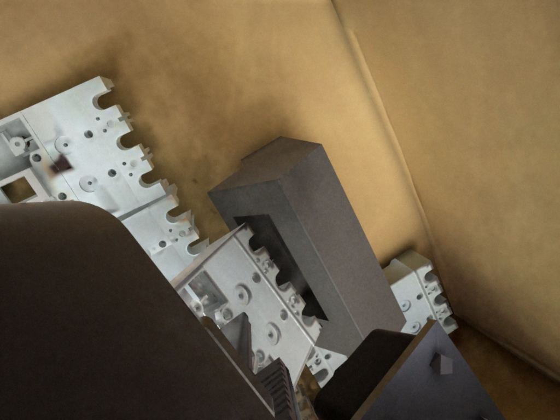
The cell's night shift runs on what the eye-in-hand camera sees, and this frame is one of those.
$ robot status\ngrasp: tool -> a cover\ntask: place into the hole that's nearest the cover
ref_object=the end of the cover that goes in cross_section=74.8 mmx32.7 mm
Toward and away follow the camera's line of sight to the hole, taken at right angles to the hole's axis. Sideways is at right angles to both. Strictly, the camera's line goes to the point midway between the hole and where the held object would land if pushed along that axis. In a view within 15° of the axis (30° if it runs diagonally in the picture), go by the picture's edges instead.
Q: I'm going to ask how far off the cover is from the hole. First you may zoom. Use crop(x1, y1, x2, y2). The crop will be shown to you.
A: crop(130, 160, 330, 360)
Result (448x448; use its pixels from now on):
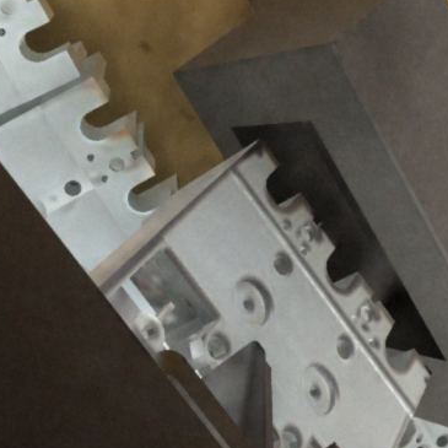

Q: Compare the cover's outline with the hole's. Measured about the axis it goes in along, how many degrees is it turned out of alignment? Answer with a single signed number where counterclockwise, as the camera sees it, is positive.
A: +13.0 degrees

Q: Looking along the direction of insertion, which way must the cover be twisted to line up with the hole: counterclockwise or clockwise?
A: clockwise

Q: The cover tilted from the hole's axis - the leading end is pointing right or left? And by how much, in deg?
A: Left, 5.4°

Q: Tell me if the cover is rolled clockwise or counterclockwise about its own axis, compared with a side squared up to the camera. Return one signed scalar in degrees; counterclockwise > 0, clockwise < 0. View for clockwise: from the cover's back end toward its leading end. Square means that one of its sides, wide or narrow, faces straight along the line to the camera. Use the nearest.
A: -21.2

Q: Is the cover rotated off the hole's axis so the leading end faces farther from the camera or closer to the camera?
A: Farther

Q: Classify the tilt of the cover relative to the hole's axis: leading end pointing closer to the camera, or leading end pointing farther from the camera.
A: Farther
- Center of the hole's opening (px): (337, 243)
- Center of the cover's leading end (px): (302, 279)
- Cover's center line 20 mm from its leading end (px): (268, 325)
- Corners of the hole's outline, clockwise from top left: (230, 127), (310, 120), (446, 361), (359, 341)
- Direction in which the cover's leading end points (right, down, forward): [0.37, -0.39, 0.84]
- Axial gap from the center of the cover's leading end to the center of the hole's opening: 15 mm
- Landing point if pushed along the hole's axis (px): (338, 243)
